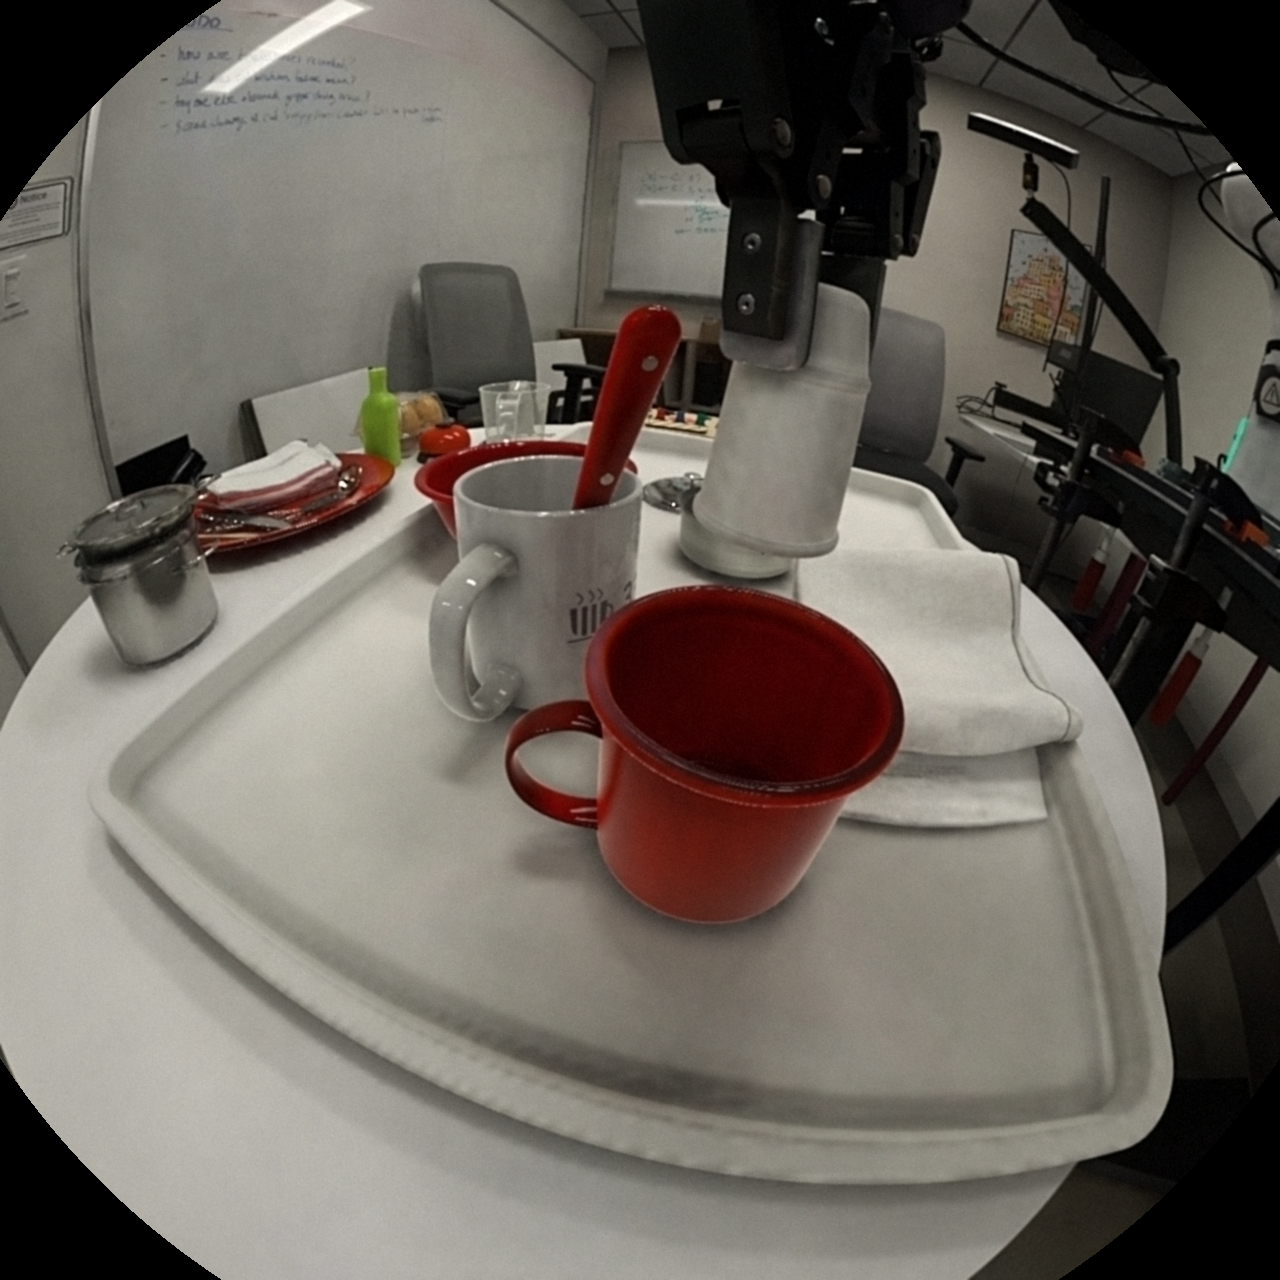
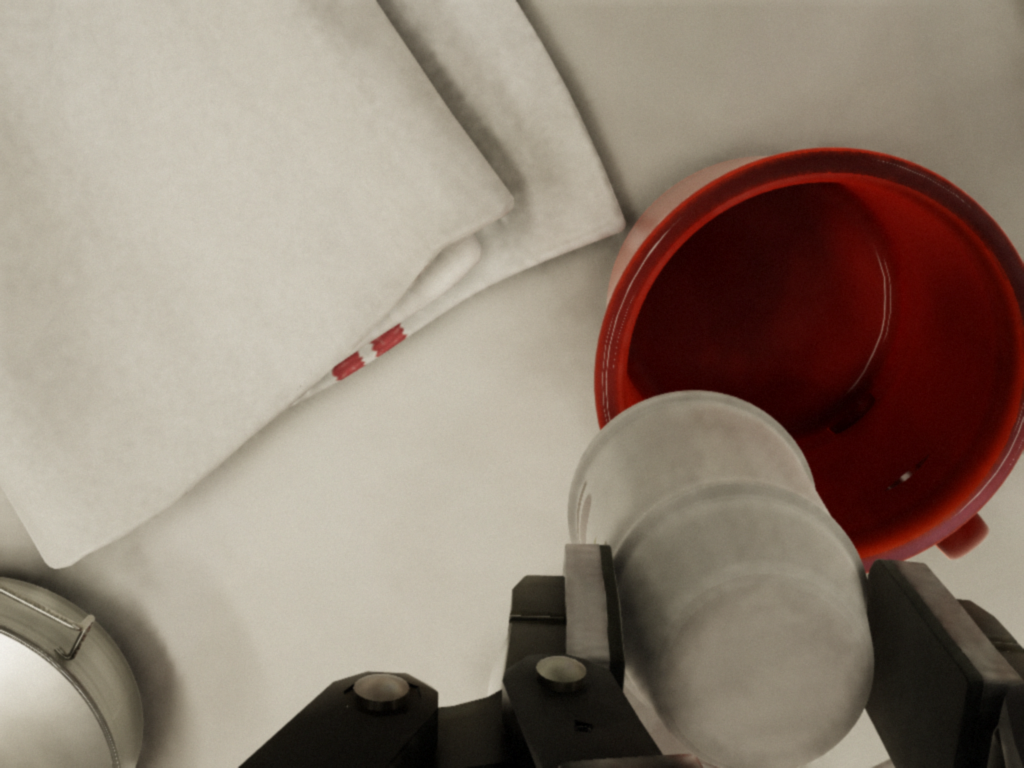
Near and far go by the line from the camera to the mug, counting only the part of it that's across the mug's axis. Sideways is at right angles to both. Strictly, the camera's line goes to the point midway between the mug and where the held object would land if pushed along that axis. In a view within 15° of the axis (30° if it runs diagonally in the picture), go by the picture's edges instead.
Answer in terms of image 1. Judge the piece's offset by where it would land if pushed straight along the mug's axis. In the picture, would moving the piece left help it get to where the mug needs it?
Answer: No
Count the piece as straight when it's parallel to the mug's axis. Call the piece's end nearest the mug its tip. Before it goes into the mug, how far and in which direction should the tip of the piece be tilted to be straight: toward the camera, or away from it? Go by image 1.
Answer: 2° toward the camera
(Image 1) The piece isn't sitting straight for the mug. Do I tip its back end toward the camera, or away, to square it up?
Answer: Away
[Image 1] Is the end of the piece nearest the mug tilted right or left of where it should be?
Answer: left
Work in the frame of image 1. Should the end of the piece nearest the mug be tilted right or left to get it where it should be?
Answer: right
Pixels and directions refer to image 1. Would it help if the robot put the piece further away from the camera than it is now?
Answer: No
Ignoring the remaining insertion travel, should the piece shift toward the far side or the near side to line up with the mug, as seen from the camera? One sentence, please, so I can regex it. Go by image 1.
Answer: It should shift toward the near side.
